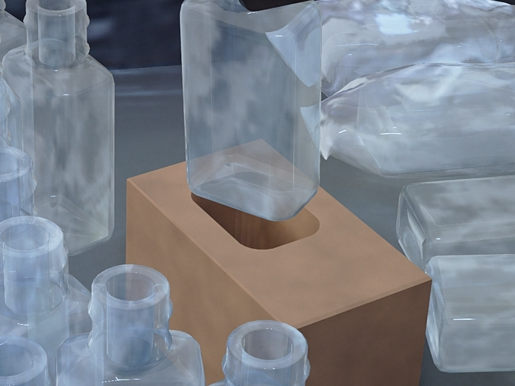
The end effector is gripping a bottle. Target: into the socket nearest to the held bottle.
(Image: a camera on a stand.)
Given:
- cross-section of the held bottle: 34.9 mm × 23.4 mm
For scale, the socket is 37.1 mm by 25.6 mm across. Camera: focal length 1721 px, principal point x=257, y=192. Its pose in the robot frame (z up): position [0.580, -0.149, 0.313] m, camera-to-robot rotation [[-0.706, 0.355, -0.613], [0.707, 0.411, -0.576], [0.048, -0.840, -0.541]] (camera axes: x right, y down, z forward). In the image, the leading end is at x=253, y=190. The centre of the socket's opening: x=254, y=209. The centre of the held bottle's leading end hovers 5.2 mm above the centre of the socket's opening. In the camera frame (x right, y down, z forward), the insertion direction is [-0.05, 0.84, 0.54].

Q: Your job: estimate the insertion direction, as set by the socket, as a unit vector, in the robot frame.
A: [0.00, 0.00, -1.00]
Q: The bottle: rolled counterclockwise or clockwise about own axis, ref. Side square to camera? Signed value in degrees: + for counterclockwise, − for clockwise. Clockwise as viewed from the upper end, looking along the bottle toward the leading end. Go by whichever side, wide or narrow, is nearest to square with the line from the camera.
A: -30.9
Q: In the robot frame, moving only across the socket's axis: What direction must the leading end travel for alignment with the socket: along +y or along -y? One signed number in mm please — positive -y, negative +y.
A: -2
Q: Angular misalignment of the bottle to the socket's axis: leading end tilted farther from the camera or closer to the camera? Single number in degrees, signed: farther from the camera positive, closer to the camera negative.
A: 3.5
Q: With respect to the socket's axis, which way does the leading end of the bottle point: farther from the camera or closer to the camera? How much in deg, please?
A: Farther, 3.5 degrees
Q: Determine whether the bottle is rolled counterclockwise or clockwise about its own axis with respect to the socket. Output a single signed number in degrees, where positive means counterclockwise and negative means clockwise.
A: 26.4
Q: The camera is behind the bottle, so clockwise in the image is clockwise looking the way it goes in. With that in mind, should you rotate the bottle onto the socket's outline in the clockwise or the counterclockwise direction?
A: Rotate it in the clockwise direction.
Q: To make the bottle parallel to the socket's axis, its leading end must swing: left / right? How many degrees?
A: Left, 3.2 degrees
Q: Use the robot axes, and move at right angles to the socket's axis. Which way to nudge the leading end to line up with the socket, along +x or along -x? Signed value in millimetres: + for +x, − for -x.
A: 1
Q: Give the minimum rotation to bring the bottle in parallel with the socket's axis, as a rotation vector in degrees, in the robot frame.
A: [0, -5, 0]
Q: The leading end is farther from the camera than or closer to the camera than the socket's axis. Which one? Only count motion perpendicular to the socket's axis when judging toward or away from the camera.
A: Farther
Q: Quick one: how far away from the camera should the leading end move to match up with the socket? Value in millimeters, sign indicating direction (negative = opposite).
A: -1
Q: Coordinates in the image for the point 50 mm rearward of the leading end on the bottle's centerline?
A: x=251, y=36
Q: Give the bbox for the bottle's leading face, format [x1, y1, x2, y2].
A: [190, 158, 316, 225]
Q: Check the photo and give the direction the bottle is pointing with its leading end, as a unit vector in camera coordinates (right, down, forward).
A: [0.01, 0.81, 0.59]
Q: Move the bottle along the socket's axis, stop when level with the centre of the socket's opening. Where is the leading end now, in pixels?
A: x=252, y=206
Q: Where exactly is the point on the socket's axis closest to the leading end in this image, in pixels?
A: x=255, y=193
